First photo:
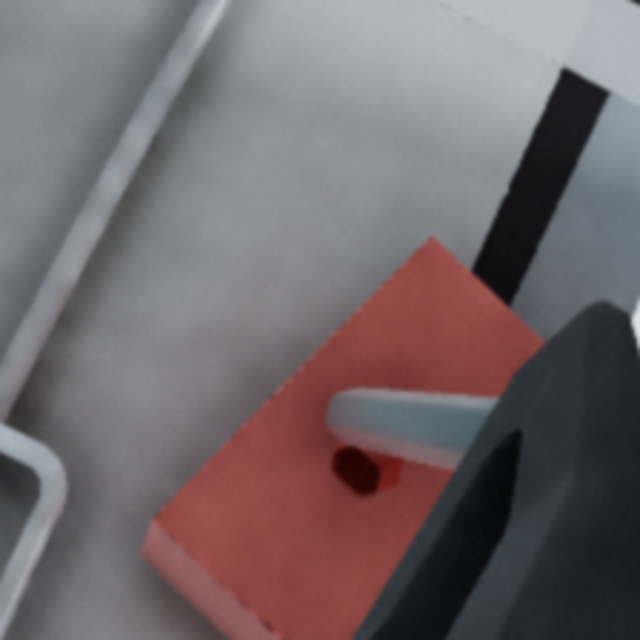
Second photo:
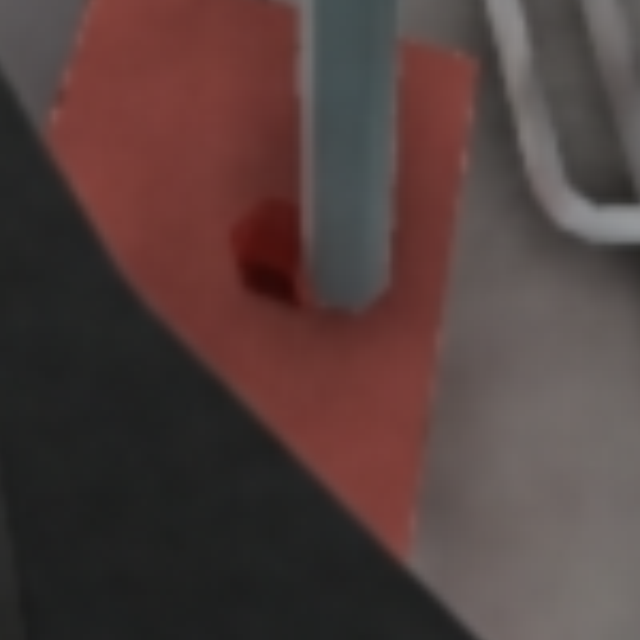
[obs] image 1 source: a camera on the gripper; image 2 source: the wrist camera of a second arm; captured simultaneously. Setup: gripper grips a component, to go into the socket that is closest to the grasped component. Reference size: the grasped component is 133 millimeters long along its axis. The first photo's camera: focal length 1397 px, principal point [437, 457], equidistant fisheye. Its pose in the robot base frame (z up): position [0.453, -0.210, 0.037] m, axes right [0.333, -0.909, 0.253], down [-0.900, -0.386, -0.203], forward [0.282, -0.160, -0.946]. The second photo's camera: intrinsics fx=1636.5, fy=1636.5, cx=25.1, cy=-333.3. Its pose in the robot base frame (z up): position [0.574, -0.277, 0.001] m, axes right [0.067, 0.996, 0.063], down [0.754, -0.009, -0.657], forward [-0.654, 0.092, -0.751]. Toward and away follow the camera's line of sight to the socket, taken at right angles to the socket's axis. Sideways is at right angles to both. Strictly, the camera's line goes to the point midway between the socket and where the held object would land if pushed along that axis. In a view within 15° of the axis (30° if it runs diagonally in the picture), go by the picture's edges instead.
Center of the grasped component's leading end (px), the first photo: [352, 416]
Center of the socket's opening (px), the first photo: [368, 458]
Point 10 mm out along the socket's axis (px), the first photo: [382, 444]
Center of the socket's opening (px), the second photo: [283, 250]
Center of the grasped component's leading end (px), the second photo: [345, 275]
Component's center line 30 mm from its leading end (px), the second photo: [347, 85]
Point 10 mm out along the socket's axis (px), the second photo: [301, 212]
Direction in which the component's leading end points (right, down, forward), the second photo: [0.11, 0.80, 0.59]
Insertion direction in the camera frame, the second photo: [-0.06, 0.66, 0.75]
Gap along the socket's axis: 3.5 mm
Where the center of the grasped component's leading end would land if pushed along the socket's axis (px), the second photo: [337, 288]
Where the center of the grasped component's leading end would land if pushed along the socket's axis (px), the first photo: [347, 421]
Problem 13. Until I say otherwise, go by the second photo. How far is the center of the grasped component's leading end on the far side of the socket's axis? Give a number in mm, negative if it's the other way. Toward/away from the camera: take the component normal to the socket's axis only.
-0.5
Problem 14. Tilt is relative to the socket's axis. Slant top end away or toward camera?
toward
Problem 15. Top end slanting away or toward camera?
away
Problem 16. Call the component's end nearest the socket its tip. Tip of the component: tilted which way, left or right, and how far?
14.8° to the right
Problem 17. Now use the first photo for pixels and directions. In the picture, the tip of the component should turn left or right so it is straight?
right
